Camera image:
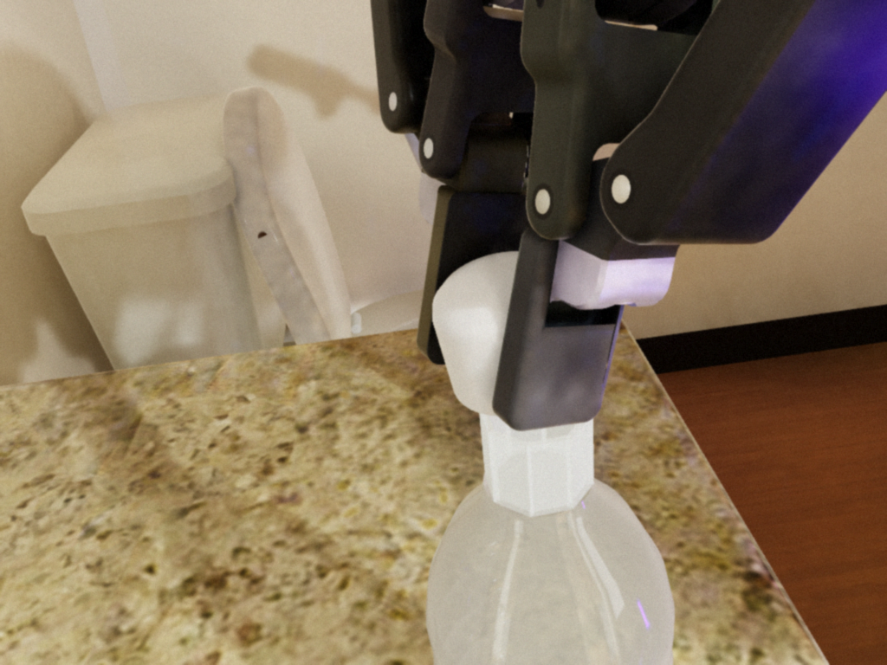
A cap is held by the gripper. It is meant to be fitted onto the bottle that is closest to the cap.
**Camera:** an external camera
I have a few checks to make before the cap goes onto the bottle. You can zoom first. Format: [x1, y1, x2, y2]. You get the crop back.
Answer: [390, 200, 640, 450]
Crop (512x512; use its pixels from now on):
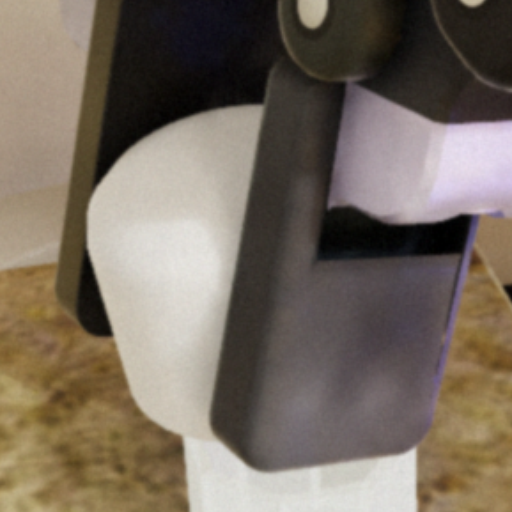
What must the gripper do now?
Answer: Swing the cap's back end 9° right and 4° away from the camera, pivoting on its bottom. Move the cap 3 mm right and 7 mm towards the camera. Then push it straight on.
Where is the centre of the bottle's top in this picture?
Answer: x=296, y=431
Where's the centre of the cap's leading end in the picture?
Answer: x=264, y=351
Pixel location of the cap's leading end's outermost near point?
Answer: x=270, y=442
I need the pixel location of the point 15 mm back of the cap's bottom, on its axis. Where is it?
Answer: x=233, y=231
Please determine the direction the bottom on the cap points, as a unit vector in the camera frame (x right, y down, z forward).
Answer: [0.25, 0.81, 0.54]
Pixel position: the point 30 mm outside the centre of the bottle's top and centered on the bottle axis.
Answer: x=282, y=164
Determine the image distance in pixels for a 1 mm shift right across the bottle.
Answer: 10.1
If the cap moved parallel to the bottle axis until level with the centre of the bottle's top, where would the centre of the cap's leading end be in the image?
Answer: x=267, y=392
